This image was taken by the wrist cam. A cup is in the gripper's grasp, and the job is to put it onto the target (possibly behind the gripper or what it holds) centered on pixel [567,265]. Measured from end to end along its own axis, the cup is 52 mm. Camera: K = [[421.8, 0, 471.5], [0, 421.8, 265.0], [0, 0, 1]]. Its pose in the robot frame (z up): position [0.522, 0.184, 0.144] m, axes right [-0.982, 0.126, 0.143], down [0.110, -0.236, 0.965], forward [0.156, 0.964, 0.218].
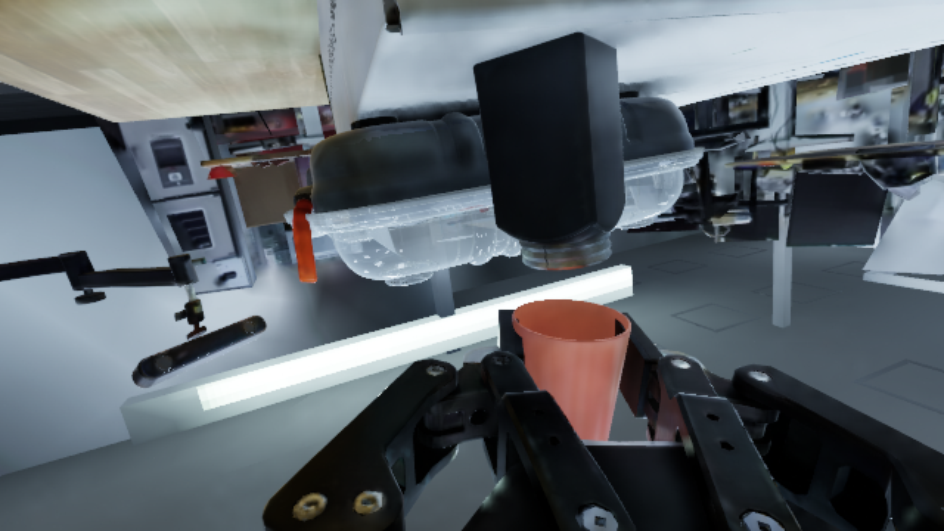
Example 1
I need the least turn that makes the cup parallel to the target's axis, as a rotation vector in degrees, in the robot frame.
[0, -8, 0]

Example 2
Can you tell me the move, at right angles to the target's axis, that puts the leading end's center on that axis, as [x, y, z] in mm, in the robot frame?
[-1.1, 5.3, 0.0]

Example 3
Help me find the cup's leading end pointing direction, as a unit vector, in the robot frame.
[-0.14, 0.01, -0.99]

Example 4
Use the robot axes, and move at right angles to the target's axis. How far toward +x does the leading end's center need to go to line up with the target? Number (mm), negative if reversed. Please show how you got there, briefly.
Move to the right ≈ 0.8 mm, along [-1.00, -0.06, 0.00]
Move away from the viewer ≈ 5.4 mm, along [-0.06, 1.00, 0.00]
x: 0.8 × -1.0 + 5.4 × -0.06 = -1.1 mm
Answer: -1.1

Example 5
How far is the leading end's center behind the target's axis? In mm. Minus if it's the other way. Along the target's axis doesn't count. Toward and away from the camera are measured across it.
-5.4

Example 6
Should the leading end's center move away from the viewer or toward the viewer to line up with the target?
Away

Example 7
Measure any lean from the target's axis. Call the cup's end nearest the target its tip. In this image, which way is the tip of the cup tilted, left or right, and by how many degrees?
Right, 8 degrees

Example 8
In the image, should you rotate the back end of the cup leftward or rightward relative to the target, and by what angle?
Rightward, 8°

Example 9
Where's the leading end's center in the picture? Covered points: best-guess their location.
(570, 316)

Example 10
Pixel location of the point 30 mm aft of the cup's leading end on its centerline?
(566, 393)

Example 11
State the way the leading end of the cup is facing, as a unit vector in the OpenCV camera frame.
[0.00, -0.97, -0.23]

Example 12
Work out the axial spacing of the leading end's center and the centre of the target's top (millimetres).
16.9 mm

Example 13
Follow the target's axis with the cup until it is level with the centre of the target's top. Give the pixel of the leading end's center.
(565, 269)

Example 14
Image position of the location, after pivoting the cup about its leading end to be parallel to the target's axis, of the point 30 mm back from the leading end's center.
(577, 393)
